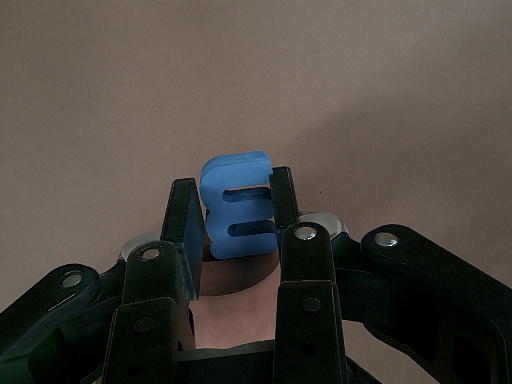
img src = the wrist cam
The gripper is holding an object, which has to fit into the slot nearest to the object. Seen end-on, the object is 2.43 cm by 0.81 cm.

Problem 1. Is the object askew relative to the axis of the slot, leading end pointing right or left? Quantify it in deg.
0°
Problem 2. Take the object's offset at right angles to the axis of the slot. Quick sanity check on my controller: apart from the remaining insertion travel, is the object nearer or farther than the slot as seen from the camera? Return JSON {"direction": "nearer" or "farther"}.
{"direction": "nearer"}
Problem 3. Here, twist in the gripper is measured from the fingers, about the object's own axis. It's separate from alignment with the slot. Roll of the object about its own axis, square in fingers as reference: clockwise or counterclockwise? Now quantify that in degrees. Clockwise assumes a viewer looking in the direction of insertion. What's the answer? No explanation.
1° counterclockwise
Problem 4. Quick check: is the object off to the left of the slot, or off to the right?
It's off to the right.
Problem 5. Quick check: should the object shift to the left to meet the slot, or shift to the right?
It should shift to the left.
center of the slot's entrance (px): (220, 251)
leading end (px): (245, 250)
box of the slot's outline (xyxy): [183, 240, 256, 264]
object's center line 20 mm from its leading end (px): (239, 202)
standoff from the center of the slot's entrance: 0.7 mm
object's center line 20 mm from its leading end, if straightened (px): (239, 202)
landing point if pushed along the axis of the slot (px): (245, 251)
